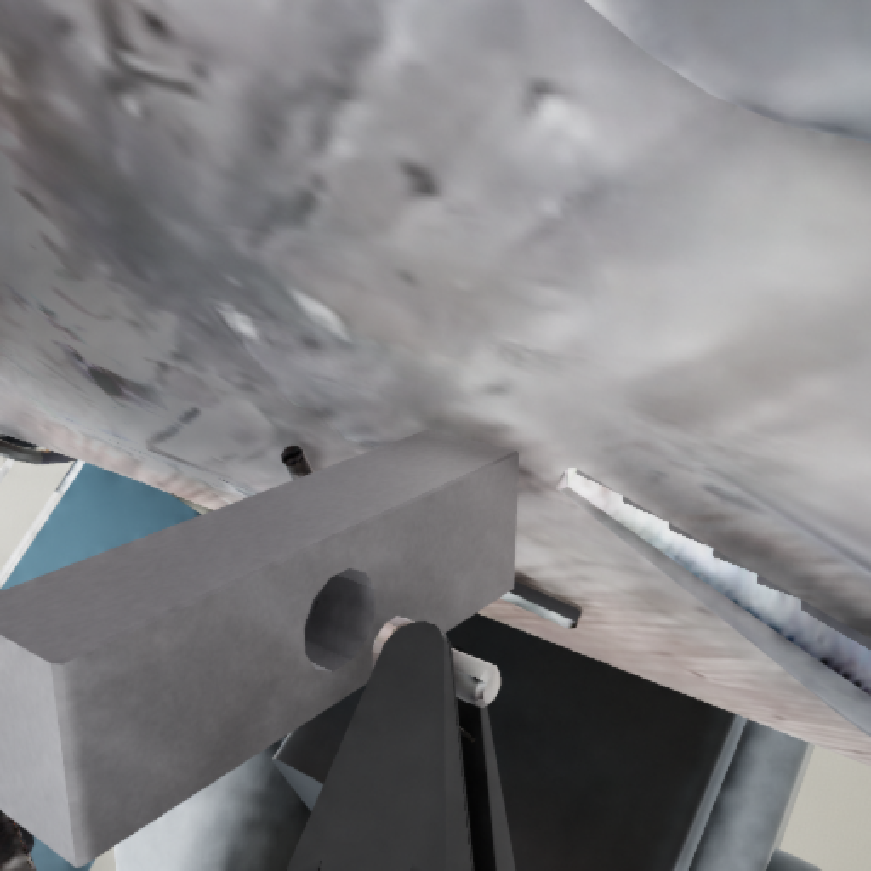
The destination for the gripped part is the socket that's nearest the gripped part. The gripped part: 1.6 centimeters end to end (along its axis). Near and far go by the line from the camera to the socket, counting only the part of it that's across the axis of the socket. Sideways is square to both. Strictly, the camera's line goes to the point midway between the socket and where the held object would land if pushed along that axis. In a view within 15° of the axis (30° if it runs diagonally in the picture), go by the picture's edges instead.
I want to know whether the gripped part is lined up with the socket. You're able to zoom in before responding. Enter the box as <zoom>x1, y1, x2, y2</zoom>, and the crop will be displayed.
<zoom>270, 470, 580, 780</zoom>
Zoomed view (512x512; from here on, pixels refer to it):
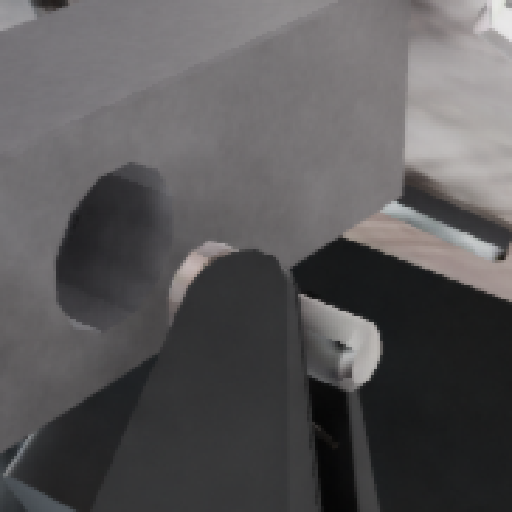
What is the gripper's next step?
It's lined up and straight, so push it straight in.
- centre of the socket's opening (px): (116, 247)
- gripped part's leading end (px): (186, 284)
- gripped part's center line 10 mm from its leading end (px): (296, 330)
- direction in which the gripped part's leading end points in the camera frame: [-0.80, -0.20, 0.57]
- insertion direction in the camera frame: [-0.79, -0.19, 0.58]
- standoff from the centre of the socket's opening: 5.9 mm
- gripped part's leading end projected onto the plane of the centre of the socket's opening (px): (126, 260)
